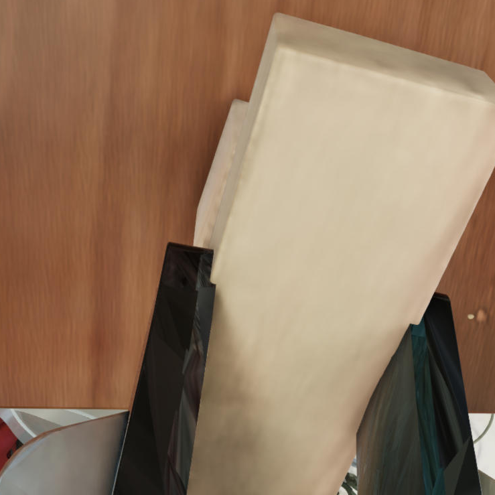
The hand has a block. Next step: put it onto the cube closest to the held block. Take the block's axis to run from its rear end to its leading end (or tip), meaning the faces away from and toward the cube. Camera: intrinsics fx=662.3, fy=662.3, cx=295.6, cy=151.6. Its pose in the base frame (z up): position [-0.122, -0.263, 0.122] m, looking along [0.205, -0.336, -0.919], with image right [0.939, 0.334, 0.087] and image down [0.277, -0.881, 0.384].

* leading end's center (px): [287, 301]
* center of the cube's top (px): [283, 238]
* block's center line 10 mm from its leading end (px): [290, 346]
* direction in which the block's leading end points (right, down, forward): [-0.05, -0.46, 0.89]
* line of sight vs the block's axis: 40 deg

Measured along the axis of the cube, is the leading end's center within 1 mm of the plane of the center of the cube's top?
no
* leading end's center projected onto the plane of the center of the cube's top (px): [279, 240]

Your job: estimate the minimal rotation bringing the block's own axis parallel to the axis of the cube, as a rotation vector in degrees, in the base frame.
[-5, 0, 0]

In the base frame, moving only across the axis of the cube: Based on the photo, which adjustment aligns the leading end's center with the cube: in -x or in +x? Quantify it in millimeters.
0 mm

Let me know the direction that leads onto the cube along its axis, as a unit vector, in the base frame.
[0.00, 0.00, -1.00]

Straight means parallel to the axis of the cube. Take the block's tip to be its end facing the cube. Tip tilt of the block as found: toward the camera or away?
As found, the tip is tilted 4° toward the camera.

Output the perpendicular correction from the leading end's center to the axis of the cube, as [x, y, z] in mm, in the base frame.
[0.4, 0.6, 0.0]

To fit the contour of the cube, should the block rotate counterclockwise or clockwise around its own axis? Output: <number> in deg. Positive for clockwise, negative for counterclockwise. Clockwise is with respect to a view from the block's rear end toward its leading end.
4

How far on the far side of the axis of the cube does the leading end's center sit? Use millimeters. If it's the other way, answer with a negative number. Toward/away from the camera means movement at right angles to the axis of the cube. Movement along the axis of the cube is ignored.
0

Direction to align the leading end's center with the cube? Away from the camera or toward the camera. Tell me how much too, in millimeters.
0 mm

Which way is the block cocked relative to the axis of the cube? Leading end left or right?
right

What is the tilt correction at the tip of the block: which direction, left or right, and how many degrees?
Left, 3°
